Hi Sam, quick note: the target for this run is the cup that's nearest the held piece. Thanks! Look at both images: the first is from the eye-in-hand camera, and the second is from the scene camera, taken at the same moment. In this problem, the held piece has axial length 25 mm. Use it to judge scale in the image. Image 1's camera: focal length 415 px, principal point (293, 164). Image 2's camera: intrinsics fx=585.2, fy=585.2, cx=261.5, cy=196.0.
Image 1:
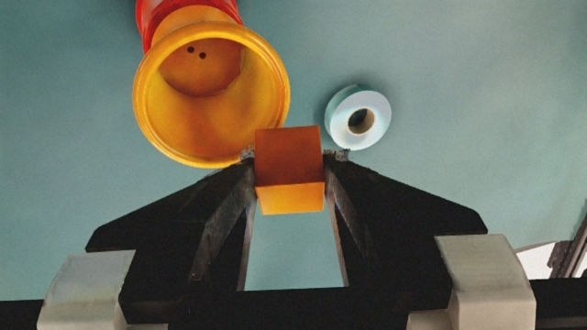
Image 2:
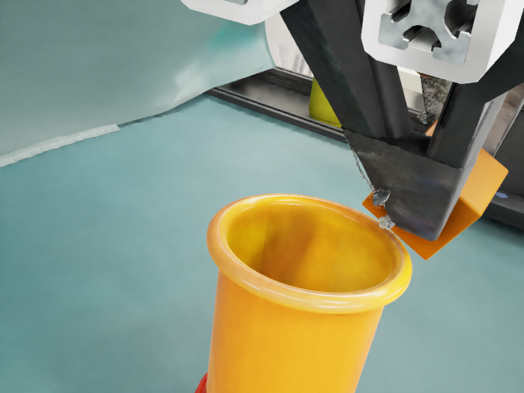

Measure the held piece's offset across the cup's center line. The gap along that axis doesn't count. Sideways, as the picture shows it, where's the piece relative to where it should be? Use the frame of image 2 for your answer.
Too far right

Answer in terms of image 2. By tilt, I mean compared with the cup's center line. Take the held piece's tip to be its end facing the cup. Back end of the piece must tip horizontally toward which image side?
Left

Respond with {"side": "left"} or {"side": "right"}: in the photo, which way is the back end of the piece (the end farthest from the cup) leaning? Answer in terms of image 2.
{"side": "right"}

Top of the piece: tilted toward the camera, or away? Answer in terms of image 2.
Toward

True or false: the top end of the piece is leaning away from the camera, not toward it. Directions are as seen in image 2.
False

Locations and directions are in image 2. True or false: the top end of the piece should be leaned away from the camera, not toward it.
True

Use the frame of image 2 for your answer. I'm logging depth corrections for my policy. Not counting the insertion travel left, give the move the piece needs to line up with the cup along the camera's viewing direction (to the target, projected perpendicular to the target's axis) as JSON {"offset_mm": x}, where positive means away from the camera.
{"offset_mm": -17.6}

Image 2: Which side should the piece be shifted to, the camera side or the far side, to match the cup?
The camera side, 17.6 mm.
